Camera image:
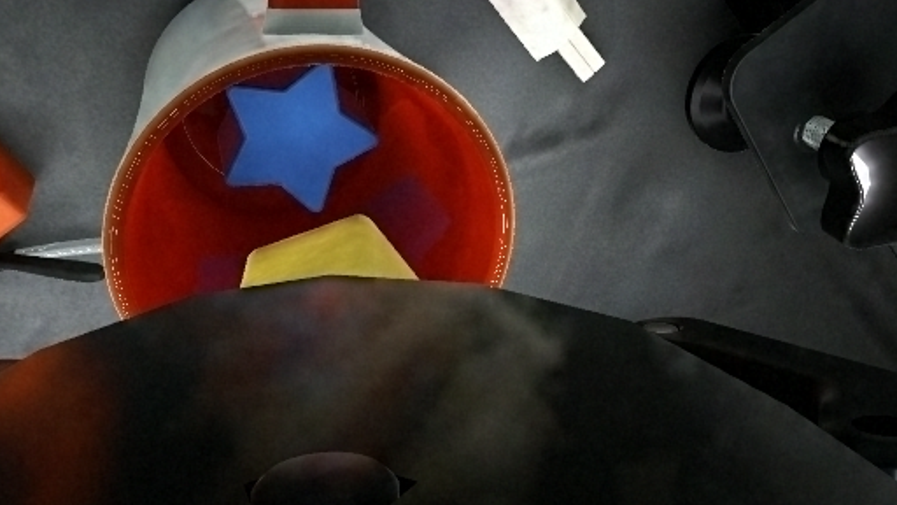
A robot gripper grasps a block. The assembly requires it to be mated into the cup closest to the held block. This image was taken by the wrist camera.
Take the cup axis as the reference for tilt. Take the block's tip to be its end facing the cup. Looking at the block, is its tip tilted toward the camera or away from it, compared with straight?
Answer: away
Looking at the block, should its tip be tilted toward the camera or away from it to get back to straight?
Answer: toward
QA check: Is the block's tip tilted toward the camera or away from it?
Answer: The tip is tilted 10° away from the camera.
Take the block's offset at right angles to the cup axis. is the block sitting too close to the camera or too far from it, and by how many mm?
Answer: too far from the camera, 7.2 mm
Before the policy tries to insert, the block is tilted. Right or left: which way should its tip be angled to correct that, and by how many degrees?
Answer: Left, 7 degrees
